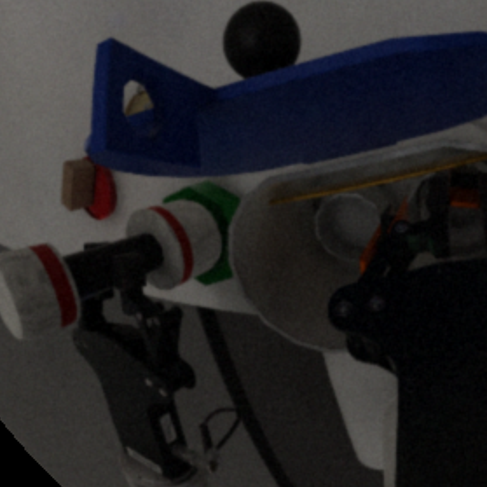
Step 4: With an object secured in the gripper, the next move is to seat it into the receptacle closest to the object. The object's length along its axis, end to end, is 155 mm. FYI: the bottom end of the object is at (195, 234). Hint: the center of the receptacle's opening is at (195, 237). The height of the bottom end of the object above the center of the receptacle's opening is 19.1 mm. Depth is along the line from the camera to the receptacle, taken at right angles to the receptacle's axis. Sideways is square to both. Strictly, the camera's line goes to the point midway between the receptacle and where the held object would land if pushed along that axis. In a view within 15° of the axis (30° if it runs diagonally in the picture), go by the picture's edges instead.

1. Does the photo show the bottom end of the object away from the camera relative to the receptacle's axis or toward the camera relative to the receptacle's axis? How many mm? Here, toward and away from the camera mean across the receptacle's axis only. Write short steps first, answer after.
Leading end at (195, 234), receptacle at (195, 237)
Gap along the axis ≈ 19.1 mm
Pushed straight in, it lands at (210, 227)
Its miss has a component of 17.8 px toward the camera
Scale that way ≈ 0.91 px/mm
Offset = 17.8 / 0.91 = 19.6 mm
Answer: 19.6 mm toward
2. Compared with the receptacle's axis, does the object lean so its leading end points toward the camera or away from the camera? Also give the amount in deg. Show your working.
If it were straight, the object would be seen about 43° from end-on
It's seen about 45° from end-on
Its back end leans 45 - 43 = 2° away from the camera, so its leading end points toward the camera
Answer: 2 deg toward
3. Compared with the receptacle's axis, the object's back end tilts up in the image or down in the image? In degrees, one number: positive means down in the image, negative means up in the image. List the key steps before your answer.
Leading end at (195, 234)
50 mm back along its center line: (147, 252)
If it were straight, that would be at (151, 256)
The difference has a component of 5.5 px up in the image
At about 1.68 px/mm, that's 5.5 / 1.68 = 3.3 mm
Its back end leans asin(3.3 / 50) = 4° that way, so its leading end points down in the image
Answer: -4
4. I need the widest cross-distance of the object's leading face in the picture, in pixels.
70
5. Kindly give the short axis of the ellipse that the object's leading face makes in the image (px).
45
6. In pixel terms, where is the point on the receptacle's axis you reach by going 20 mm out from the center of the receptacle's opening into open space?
(180, 245)
